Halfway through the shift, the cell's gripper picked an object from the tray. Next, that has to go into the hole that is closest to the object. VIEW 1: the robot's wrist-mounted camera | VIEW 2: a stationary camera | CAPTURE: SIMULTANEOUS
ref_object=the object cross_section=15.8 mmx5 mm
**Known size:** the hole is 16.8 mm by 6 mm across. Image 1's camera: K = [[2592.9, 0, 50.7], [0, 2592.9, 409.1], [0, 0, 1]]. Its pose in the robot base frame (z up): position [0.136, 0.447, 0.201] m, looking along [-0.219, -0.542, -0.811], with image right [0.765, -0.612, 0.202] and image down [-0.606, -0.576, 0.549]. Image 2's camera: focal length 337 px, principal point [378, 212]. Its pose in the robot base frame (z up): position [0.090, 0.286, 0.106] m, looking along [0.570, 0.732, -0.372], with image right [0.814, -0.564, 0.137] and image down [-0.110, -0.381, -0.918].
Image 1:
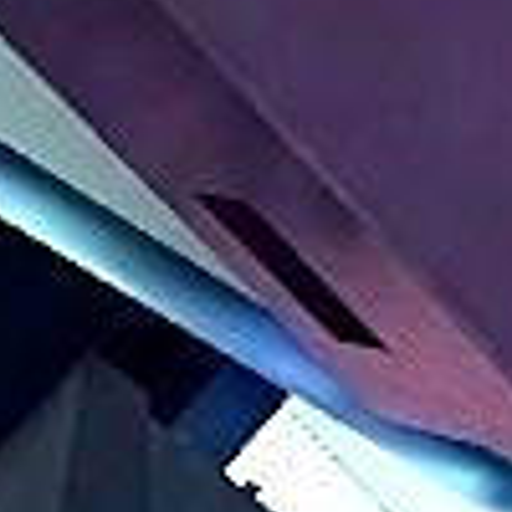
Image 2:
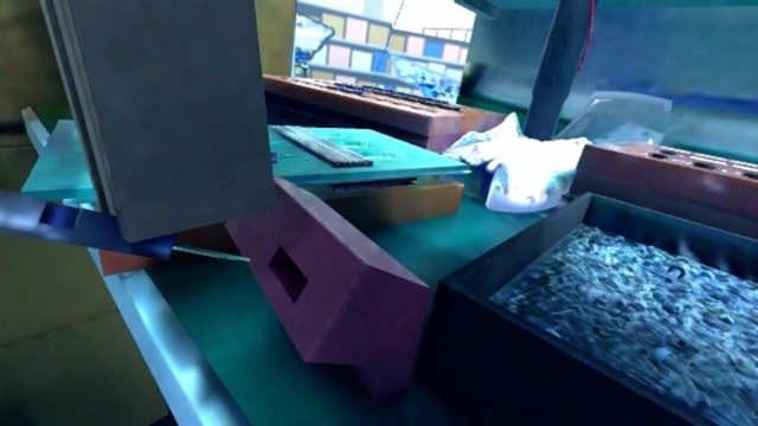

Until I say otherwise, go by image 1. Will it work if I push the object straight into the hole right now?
Not yet. Swing the object's back end 4.3° closer to the camera, pivoting on its leading end. Roll it 26.9° clockwise, as seen from its back end. Then slide it straight in.
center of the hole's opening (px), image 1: [292, 273]
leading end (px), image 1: [187, 435]
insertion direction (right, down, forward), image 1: [0.55, -0.81, 0.20]
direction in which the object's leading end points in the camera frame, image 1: [0.57, -0.81, 0.13]
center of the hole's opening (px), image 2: [286, 272]
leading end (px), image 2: [235, 258]
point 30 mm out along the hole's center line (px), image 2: [143, 231]
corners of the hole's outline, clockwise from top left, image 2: [280, 244], [308, 280], [294, 304], [268, 265]
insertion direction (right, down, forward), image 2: [0.63, 0.35, 0.69]
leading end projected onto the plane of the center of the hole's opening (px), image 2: [287, 273]
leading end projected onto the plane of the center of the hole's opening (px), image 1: [294, 275]
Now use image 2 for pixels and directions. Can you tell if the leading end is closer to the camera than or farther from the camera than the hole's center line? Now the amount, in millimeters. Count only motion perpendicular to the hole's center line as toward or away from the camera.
closer, 0.2 mm
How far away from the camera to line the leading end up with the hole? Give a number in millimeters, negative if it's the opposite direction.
0.2
